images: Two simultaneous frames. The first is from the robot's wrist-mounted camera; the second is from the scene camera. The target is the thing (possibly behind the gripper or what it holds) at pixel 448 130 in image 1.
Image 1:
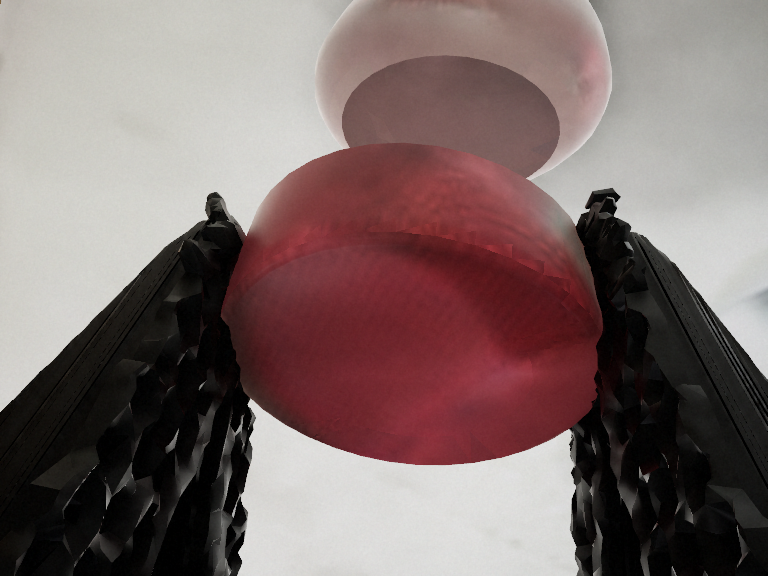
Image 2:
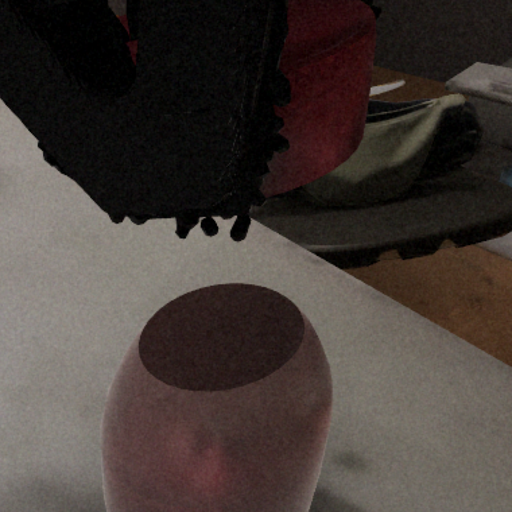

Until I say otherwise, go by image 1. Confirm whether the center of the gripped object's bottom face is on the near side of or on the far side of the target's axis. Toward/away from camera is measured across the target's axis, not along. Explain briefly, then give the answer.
Image 1: leading end at (415, 270), target at (448, 130)
Image 2: leading end at (220, 140), target at (219, 333)
Let g be the gap along the axis, d the offset away from image 1's camera, and s the offset to the right in image 1
s ≈ -0.4 mm
In image 1 it looks 14.2 mm out along the axis: 0.51 g + 0.86 d = 14.2
In image 2 it looks 22.9 mm out along the axis: 0.84 g + 0.27 d - 0.47 s = 22.9
Solving: g = 26.8 mm, d = 0.6 mm
Final answer: Far side
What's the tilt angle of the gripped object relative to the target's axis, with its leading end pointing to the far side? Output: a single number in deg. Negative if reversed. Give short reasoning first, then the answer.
If it were straight, the gripped object would be seen about 42° from end-on
It's seen about 40° from end-on
Its tail end leans 42 - 40 = 2° to the near side, so its leading end points to the far side
Final answer: 2
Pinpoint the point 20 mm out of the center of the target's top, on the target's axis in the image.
(429, 225)
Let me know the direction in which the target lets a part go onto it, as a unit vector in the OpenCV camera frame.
[0.17, -0.68, 0.72]
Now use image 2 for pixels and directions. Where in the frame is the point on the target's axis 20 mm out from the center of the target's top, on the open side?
(222, 195)
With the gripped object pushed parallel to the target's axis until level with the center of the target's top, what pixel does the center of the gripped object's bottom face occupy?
(217, 330)
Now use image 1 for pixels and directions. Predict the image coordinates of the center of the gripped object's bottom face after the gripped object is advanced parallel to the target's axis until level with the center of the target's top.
(444, 133)
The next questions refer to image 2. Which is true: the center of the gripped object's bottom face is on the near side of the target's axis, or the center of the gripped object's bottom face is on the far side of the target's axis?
Far side
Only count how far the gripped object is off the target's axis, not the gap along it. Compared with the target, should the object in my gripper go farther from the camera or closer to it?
It should go closer to the camera.
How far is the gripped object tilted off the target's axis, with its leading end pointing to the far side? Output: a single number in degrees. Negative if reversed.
4
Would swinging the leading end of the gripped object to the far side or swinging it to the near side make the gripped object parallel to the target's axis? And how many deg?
4 degrees to the near side
